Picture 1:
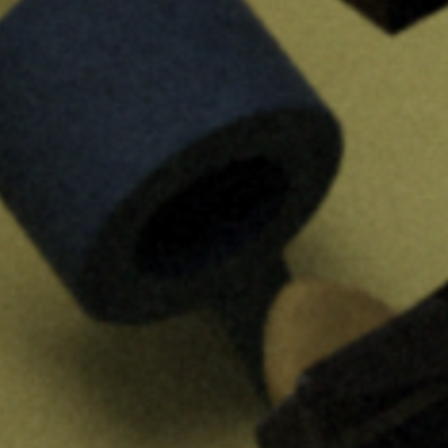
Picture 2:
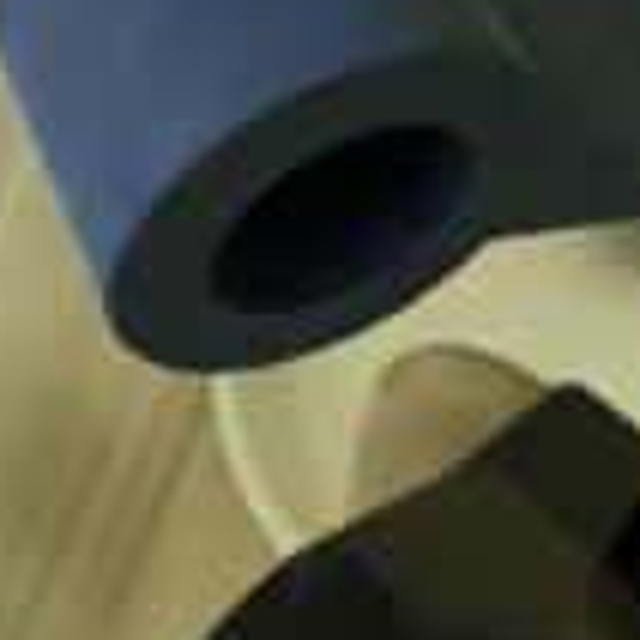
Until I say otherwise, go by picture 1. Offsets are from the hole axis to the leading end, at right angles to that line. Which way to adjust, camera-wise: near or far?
Far.
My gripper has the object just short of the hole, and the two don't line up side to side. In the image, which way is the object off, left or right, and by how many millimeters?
Right, 3.0 mm
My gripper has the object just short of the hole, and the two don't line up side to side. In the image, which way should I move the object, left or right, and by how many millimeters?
Left, 3.0 mm
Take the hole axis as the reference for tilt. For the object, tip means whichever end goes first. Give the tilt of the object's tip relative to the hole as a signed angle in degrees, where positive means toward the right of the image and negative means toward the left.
+5°
